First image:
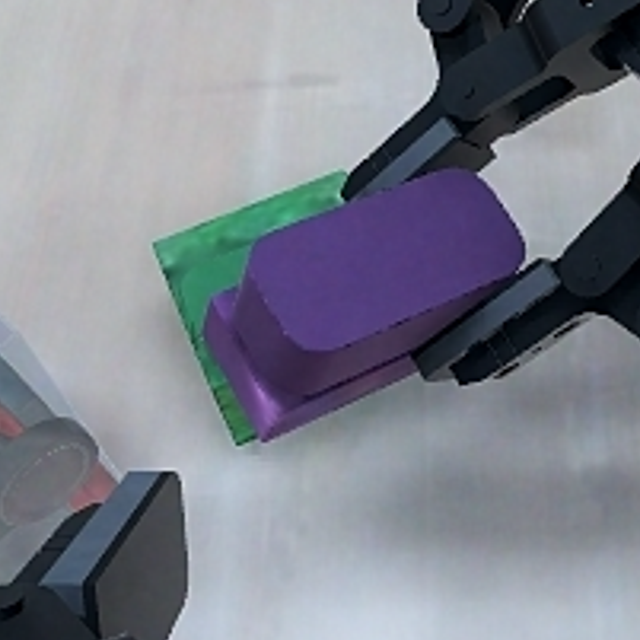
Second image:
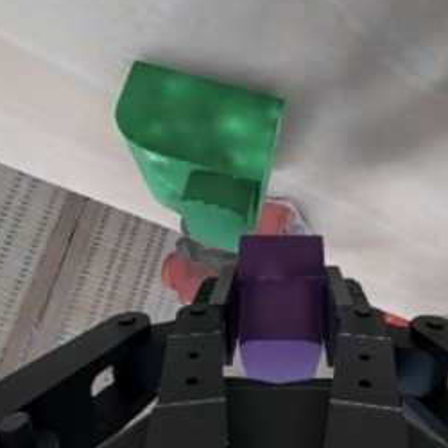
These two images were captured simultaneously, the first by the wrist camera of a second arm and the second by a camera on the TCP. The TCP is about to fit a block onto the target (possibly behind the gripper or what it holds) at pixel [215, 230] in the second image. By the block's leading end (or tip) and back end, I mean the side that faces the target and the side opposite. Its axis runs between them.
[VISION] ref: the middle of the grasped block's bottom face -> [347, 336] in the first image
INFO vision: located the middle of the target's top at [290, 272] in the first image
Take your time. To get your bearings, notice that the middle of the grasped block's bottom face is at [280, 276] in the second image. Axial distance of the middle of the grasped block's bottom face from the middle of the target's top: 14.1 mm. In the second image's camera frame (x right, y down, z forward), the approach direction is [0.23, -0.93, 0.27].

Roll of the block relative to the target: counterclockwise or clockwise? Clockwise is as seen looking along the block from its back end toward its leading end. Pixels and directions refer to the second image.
counterclockwise

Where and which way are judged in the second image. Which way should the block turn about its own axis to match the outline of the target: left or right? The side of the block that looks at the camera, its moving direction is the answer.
right

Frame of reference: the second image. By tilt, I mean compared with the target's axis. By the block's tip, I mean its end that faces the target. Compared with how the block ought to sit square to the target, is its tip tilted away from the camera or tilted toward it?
Away from the camera

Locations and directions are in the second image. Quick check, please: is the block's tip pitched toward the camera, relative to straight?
No

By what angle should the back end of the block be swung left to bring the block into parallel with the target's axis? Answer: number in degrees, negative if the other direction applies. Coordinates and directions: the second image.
10

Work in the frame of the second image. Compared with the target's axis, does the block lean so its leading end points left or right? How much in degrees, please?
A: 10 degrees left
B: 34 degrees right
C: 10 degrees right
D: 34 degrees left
A

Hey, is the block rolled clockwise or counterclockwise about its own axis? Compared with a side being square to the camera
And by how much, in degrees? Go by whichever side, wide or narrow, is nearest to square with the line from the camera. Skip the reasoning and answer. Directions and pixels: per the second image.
0 degrees

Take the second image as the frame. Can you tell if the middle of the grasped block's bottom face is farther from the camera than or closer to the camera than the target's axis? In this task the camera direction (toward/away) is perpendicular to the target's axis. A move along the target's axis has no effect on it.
closer

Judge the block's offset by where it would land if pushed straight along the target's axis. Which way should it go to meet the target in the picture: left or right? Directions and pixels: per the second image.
Left

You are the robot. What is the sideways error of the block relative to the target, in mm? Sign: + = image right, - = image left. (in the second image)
+32.6 mm
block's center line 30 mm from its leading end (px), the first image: [382, 275]
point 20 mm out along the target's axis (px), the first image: [279, 227]
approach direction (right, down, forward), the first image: [0.06, 0.49, 0.87]
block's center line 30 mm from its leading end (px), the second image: [280, 344]
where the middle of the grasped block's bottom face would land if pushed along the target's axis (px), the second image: [288, 246]
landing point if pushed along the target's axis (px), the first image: [352, 364]

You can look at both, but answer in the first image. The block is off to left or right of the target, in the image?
Right

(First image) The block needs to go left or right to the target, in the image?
Left
